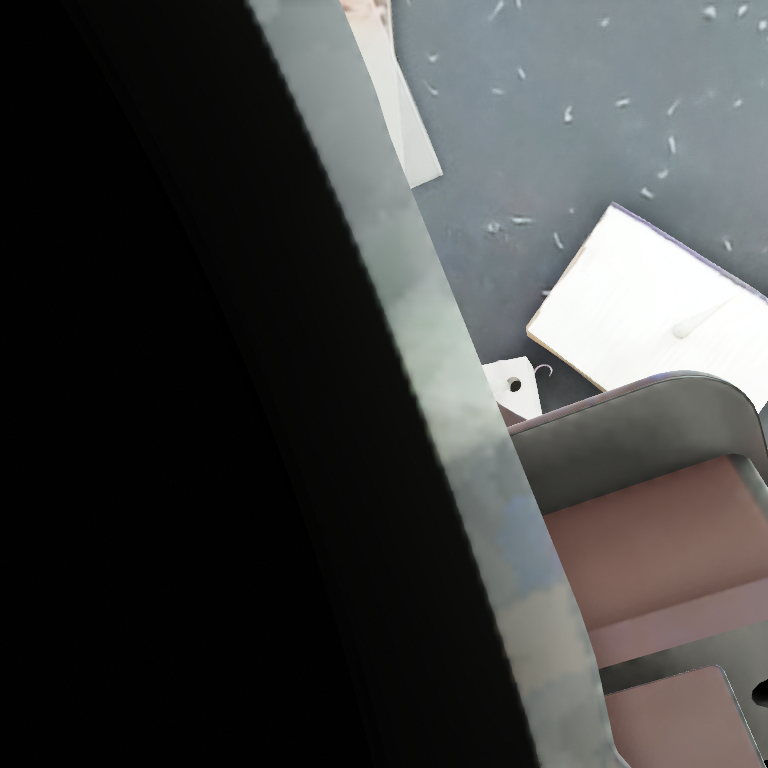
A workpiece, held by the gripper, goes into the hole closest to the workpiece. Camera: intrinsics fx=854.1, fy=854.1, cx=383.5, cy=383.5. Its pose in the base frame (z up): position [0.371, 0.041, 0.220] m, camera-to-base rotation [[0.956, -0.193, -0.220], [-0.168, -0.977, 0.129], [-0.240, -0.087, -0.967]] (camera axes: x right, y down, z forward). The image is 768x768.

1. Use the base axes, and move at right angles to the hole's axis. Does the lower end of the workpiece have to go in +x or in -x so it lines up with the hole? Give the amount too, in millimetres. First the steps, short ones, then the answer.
Move right ≈ 4.4 mm, along [0.98, -0.17, 0.00]
Move down in the image ≈ -0.5 mm, along [-0.17, -0.98, 0.00]
x: 4.4 × 0.98 + -0.5 × -0.17 = 4.4 mm
=> 4.4 mm +x
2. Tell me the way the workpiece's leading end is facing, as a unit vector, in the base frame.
[-0.01, 0.11, -0.99]
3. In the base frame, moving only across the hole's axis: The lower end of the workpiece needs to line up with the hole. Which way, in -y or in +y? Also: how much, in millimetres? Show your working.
Move right ≈ 4.4 mm, along [0.98, -0.17, 0.00]
Move down in the image ≈ -0.5 mm, along [-0.17, -0.98, 0.00]
y: 4.4 × -0.17 + -0.5 × -0.98 = -0.3 mm
=> 0.3 mm -y
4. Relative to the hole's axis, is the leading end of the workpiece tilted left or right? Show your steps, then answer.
Leading end at (502, 385)
50 mm back along its center line: (492, 388)
If it were straight, that would be at (488, 373)
The difference has a component of 4.3 px right
At about 2.79 px/mm, that's 4.3 / 2.79 = 1.5 mm
Its rear end leans asin(1.5 / 50) = 2° that way, so its leading end points left
=> Left
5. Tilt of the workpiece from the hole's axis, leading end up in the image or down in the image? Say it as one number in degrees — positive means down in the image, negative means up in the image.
-6
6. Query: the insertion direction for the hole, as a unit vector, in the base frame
[0.00, 0.00, -1.00]
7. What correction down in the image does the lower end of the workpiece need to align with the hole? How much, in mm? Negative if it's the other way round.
-0.5
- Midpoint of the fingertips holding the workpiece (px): (393, 373)
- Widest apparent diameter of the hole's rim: 15 px
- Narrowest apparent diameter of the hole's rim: 15 px
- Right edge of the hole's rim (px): (521, 384)
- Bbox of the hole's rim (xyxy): [505, 376, 521, 391]
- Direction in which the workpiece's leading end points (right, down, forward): [0.21, -0.02, 0.98]
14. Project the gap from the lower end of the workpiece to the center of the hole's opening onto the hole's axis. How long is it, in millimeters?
Hard to tell from nearly end-on: about 0 to 27 mm. A side view would help.
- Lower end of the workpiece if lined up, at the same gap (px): (513, 384)
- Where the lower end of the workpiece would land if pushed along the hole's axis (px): (503, 385)
